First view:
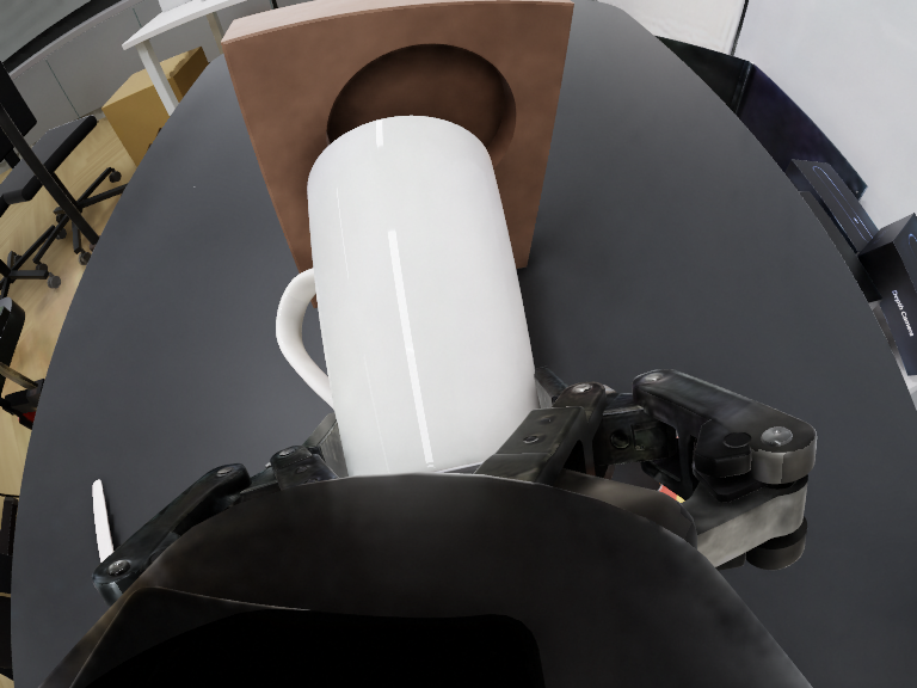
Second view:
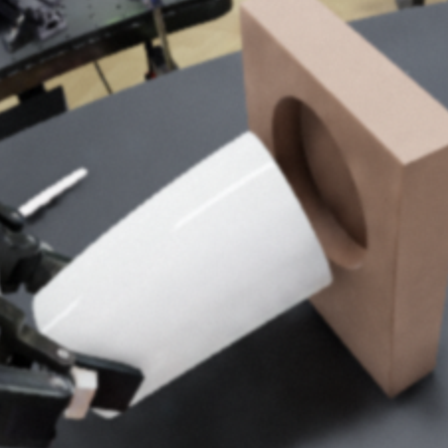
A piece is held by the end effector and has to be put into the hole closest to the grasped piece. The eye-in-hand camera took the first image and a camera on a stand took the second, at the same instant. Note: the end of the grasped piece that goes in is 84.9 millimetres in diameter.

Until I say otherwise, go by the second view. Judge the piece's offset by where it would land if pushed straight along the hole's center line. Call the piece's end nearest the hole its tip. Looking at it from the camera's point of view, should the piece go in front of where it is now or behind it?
front

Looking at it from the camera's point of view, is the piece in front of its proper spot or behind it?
behind

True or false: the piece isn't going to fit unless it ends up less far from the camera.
True

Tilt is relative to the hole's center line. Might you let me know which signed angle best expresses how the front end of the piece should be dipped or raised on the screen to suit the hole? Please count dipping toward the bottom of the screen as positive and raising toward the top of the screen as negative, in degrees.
+5°

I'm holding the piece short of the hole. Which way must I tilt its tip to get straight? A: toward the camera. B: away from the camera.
B

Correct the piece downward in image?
No
